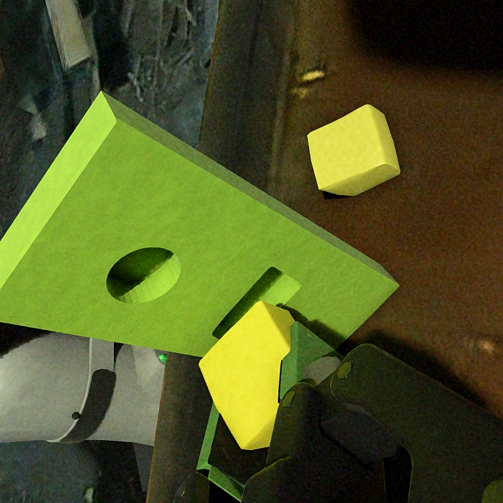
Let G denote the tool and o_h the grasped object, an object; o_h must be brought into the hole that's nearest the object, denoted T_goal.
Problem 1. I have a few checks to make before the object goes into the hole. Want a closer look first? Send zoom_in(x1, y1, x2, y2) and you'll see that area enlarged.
zoom_in(130, 220, 340, 430)
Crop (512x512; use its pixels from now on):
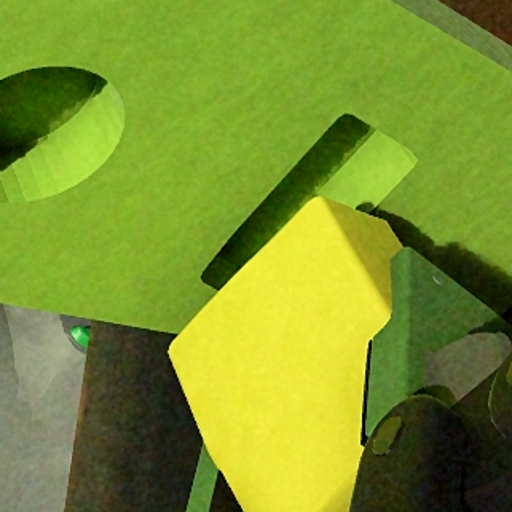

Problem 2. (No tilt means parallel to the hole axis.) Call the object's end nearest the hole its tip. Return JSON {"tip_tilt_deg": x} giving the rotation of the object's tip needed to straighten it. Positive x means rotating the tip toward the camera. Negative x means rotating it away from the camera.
{"tip_tilt_deg": -5}

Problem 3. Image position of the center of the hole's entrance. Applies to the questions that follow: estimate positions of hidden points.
[304, 221]

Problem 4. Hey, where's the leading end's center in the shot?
[270, 286]

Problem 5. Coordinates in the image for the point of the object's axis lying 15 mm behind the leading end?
[317, 370]

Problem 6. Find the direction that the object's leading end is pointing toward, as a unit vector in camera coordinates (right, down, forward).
[-0.45, -0.68, 0.58]

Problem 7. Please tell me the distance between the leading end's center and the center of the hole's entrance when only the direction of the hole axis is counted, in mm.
8.5 mm

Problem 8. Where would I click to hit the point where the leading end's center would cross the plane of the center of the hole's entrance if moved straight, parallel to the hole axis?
[247, 243]
